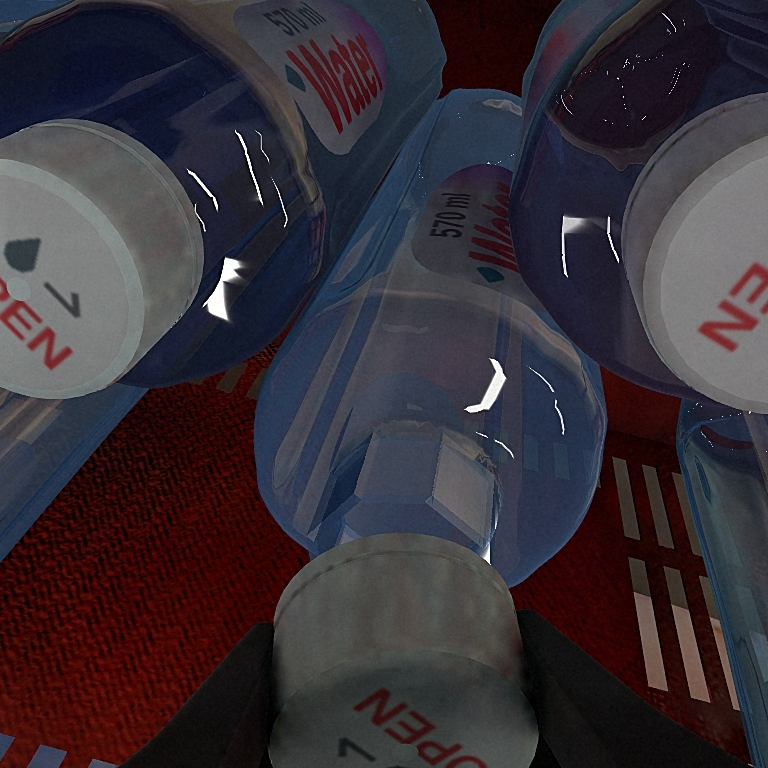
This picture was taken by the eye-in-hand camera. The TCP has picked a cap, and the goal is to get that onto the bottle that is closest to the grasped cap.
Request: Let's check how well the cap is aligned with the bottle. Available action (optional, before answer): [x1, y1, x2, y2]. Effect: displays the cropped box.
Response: [140, 298, 610, 768]
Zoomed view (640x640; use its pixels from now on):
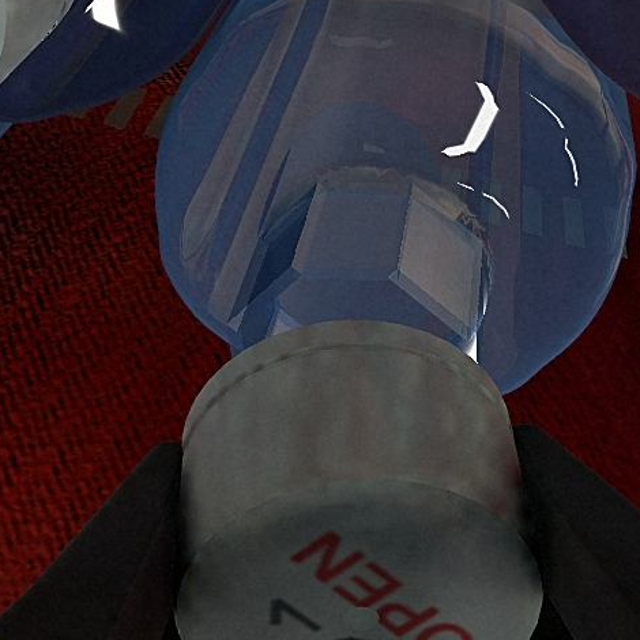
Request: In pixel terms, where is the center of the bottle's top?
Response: (352, 369)
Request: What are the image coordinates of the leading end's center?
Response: (346, 446)
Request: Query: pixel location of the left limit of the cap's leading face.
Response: (182, 434)
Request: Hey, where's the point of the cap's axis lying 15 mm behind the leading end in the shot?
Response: (357, 573)
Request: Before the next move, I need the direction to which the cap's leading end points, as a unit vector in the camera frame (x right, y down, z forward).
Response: [-0.05, -0.48, 0.88]
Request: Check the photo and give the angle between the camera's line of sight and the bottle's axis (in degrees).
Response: 41.2°
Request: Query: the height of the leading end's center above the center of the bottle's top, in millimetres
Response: 6 mm
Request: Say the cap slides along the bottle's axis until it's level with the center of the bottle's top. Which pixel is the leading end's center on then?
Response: (354, 406)
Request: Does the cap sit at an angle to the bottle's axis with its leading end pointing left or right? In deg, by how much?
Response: Left, 11.5°
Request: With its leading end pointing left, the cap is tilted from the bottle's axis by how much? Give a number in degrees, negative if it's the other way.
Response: 11.5
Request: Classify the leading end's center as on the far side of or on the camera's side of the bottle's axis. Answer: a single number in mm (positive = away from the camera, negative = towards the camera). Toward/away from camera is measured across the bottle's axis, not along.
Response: 5
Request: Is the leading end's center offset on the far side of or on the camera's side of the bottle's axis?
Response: Far side
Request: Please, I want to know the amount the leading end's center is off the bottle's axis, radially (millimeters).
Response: 5 mm
